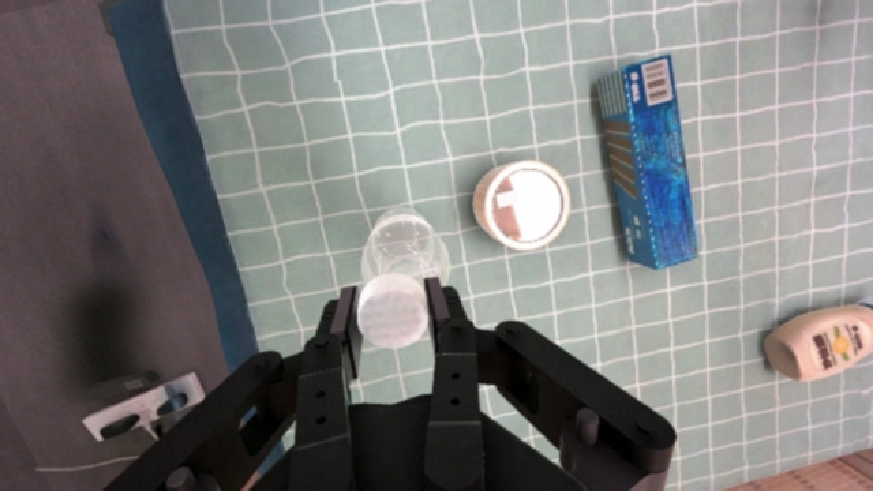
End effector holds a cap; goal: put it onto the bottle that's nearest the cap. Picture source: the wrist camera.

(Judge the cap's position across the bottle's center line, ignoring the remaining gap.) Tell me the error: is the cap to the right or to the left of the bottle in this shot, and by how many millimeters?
To the left, 8.1 millimeters
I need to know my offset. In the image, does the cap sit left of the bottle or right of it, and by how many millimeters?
Left of it, 8.1 mm
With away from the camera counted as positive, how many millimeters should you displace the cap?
3.1 mm
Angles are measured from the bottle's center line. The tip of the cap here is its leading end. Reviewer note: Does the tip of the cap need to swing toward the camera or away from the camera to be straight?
The tip needs to swing 12° away from the camera.
